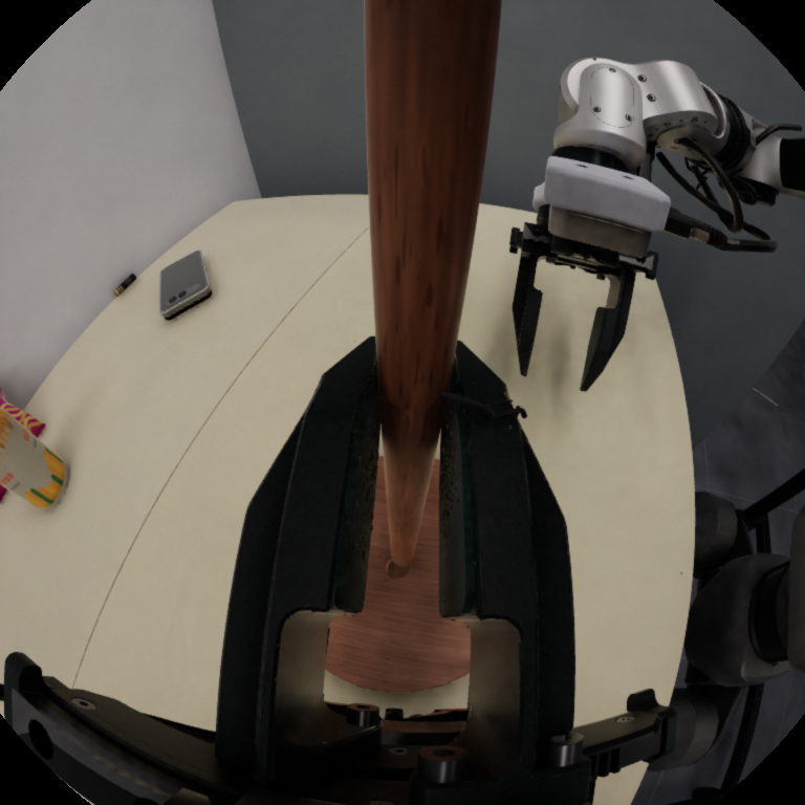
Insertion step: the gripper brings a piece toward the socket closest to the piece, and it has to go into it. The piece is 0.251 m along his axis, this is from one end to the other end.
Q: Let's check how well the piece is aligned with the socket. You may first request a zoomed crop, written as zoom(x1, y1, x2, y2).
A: zoom(350, 510, 460, 620)
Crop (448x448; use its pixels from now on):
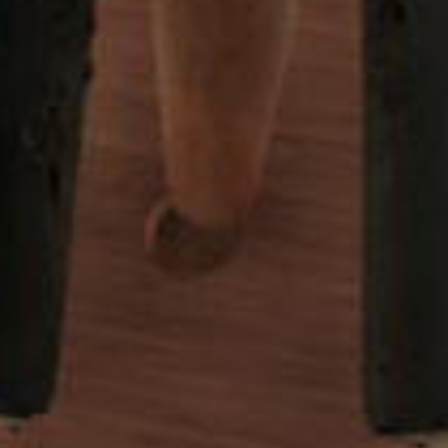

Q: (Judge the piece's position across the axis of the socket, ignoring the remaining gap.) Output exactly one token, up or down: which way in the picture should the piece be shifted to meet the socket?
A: down

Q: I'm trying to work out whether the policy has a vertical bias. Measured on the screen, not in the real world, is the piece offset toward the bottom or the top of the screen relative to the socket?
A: Top

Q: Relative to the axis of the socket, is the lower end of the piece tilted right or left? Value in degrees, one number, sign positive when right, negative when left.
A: -5.2
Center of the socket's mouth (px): [189, 230]
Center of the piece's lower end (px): [212, 185]
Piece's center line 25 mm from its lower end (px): [214, 147]
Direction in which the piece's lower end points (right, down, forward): [-0.01, 0.58, 0.81]
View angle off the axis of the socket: 10.7 degrees
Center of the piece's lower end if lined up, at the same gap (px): [187, 226]
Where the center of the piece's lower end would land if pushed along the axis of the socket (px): [213, 189]
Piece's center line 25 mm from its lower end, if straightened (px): [195, 146]
